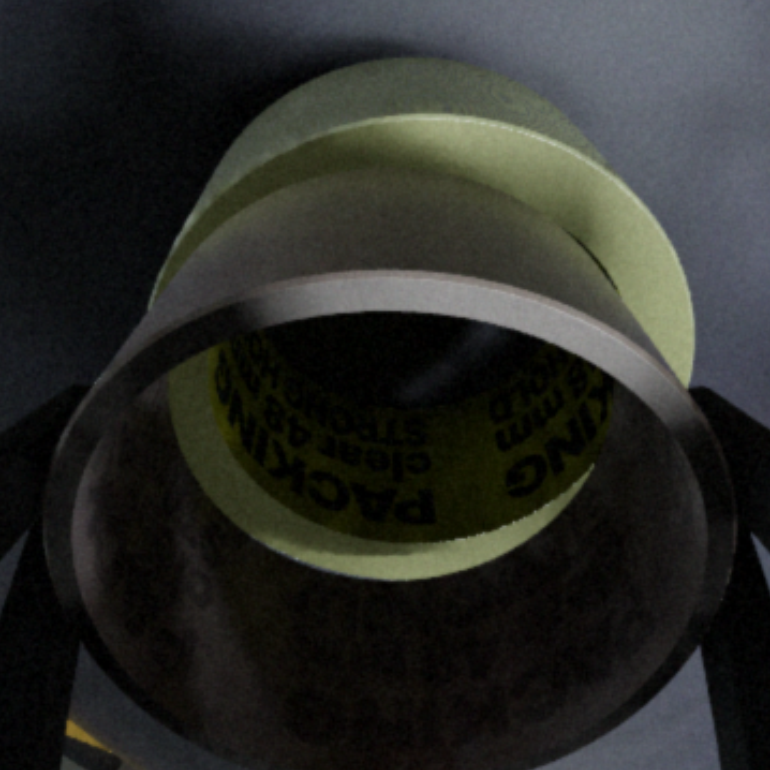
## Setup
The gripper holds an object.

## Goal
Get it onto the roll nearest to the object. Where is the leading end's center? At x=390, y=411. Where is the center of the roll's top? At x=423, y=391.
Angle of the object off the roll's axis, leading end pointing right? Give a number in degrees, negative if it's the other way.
1
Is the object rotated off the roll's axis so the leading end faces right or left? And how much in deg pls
Right, 1 deg
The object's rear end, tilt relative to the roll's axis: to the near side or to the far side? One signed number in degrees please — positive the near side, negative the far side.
6
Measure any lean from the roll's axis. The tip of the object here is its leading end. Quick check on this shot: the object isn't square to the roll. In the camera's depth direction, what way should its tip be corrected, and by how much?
Toward the camera, 6°
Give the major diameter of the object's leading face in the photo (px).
489 px
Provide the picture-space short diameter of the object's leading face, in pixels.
427 px
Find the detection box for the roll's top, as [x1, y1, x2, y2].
[141, 116, 695, 580]
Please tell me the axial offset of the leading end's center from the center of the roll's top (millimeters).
6.5 mm
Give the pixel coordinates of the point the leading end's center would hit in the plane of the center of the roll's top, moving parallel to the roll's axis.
x=389, y=390
